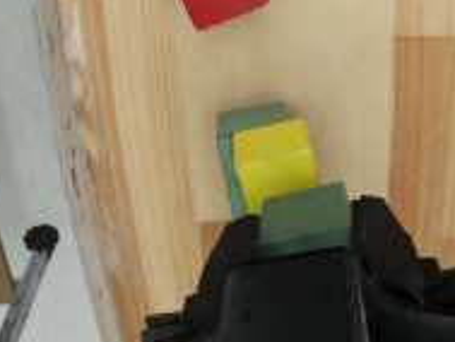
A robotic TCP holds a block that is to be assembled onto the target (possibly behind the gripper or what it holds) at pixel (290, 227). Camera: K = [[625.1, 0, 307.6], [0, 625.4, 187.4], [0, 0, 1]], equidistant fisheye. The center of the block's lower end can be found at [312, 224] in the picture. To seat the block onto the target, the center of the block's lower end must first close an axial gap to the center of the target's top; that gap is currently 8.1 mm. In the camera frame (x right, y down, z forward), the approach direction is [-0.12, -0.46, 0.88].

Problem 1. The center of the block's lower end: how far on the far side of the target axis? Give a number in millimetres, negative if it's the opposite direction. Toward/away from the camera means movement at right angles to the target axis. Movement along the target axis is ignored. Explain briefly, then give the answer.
Leading end at [312, 224], target at [290, 227]
Gap along the axis ≈ 8.1 mm
Pushed straight on, it lands at [309, 212]
Its miss has a component of 10.9 px towards the camera
Scale that way ≈ 2.35 px/mm
Offset = 10.9 / 2.35 = 4.6 mm
Answer: -4.6
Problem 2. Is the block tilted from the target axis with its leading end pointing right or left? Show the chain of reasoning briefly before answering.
Leading end at [312, 224]
10 mm back along its center line: [313, 239]
If it were straight, that would be at [316, 239]
The difference has a component of 3.1 px left
At about 2.97 px/mm, that's 3.1 / 2.97 = 1.0 mm
Its tail end leans asin(1.0 / 10) = 6° that way, so its leading end points right
Answer: right
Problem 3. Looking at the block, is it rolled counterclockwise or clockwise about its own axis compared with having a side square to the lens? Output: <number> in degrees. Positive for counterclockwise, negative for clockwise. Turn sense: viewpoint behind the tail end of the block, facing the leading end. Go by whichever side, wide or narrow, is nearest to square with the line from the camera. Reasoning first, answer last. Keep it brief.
Across its leading end, its midline runs from [272, 233] to [353, 215]
Square to the camera, that would run from [271, 225] to [354, 222]
So it's rolled about 13° counterclockwise
Answer: 13
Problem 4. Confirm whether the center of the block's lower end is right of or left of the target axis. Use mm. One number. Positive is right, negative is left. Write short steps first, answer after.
Leading end at [312, 224], target at [290, 227]
Gap along the axis ≈ 8.1 mm
Pushed straight on, it lands at [309, 212]
Its miss has a component of 21.8 px right
Scale that way ≈ 2.75 px/mm
Offset = 21.8 / 2.75 = 7.9 mm
Answer: 7.9
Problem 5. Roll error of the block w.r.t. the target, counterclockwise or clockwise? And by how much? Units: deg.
counterclockwise, 3°
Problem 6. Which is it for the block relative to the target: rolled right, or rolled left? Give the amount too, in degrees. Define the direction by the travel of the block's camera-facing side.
left, 3°
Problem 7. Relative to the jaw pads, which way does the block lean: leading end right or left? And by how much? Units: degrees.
0°
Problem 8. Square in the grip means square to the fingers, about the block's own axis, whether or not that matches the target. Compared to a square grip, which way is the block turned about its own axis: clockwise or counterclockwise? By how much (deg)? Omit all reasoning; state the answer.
counterclockwise, 4°
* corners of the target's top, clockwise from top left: [233, 164], [313, 146], [341, 282], [271, 298]
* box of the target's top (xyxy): [233, 146, 341, 298]
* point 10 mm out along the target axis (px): [293, 242]
